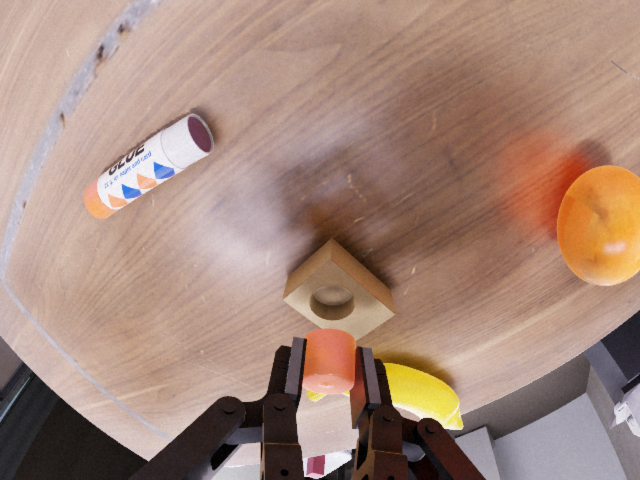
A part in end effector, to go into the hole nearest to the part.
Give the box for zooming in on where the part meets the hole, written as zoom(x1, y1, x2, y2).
zoom(260, 260, 410, 410)
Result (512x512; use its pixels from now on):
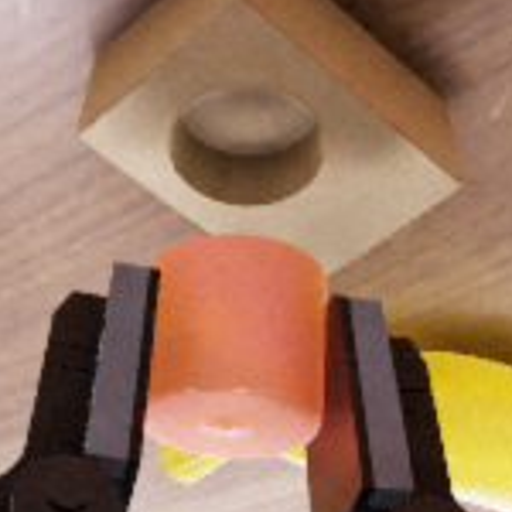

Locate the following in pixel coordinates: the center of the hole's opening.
(246, 148)

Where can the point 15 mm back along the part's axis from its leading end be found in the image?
(231, 366)

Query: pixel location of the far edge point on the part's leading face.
(236, 322)

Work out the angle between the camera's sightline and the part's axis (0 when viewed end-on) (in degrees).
59

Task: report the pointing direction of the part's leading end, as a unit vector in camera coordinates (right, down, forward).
[0.08, -0.64, 0.76]

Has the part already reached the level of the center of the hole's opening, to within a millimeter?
no

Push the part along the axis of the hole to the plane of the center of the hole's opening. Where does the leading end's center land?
(244, 148)

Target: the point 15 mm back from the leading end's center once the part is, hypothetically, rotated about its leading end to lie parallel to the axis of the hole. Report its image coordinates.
(234, 355)

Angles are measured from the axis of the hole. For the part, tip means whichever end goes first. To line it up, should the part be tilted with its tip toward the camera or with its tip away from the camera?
Tilt it 12° with its tip away from the camera.
